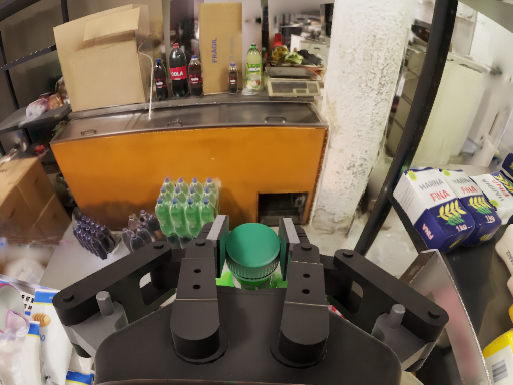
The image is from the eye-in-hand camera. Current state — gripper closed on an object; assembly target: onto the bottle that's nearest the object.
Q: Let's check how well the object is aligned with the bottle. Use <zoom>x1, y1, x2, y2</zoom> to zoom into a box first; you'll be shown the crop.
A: <zoom>190, 210, 300, 320</zoom>
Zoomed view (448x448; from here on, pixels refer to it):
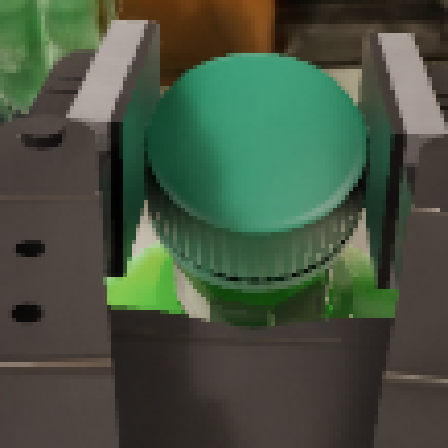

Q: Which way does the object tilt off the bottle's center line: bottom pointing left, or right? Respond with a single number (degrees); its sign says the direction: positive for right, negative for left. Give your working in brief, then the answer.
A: Bottom at x=254, y=196
10 mm back along its center line: x=256, y=160
If it were straight, that would be at x=255, y=155
The difference has a component of 1.1 px right
At about 7.22 px/mm, that's 1.1 / 7.22 = 0.2 mm
Its top leans asin(0.2 / 10) = 1° that way, so its bottom points left
=> -1

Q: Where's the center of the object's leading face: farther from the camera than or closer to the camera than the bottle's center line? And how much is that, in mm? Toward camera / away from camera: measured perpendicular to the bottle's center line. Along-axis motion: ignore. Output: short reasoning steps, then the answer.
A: Bottom at x=254, y=196, bottle at x=255, y=245
Gap along the axis ≈ 12.9 mm
Pushed straight on, it lands at x=254, y=243
Its miss has a component of 2.1 px farther from the camera
Scale that way ≈ 5.3 px/mm
Offset = 2.1 / 5.3 = 0.4 mm
=> Farther, 0.4 mm

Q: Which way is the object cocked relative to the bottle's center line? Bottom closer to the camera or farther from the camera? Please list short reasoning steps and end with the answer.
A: If it were straight, the object would be seen about 35° from end-on
It's seen about 31° from end-on
Its top leans 35 - 31 = 4° closer to the camera, so its bottom points farther from the camera
=> Farther
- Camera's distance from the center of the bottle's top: 16.5 cm
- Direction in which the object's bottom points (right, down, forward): [-0.03, 0.71, 0.70]
